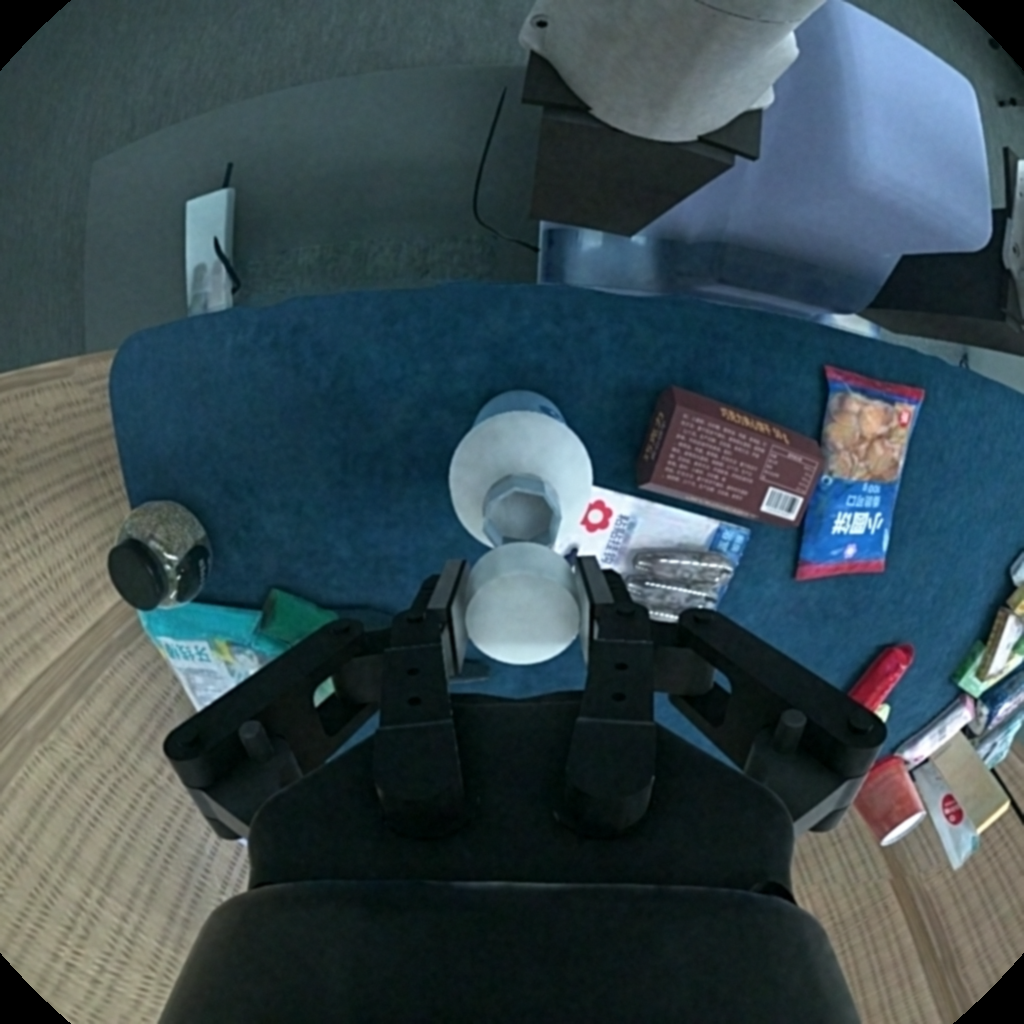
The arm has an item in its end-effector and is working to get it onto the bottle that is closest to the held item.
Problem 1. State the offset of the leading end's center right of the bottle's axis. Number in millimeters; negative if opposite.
-0.3
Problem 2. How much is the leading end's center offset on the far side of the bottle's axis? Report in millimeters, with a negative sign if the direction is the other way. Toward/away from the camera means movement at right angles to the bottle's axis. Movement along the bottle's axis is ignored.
10.0
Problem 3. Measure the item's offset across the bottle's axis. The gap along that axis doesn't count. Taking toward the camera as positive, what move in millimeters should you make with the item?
10.0 mm
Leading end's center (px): (522, 590)
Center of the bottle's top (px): (521, 524)
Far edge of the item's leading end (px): (522, 632)
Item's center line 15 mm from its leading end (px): (522, 617)
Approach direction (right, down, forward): [0.01, -0.38, 0.92]
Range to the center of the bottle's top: 17.6 cm
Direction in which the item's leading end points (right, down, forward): [0.00, -0.41, 0.91]
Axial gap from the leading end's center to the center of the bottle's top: 30.4 mm
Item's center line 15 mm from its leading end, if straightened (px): (522, 616)
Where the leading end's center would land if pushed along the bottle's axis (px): (521, 548)
